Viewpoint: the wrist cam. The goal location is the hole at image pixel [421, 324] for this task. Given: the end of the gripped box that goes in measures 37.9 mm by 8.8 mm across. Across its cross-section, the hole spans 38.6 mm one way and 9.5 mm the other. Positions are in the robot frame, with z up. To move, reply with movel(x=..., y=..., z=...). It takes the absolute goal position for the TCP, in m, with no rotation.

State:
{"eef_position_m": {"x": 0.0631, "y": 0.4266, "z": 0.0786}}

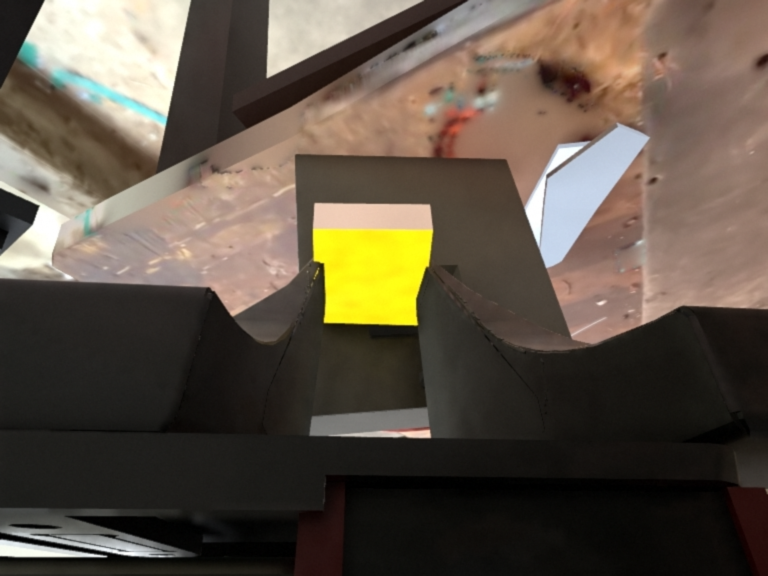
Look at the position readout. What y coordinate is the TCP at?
0.4266 m
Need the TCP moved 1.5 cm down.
movel(x=0.0631, y=0.4266, z=0.0636)
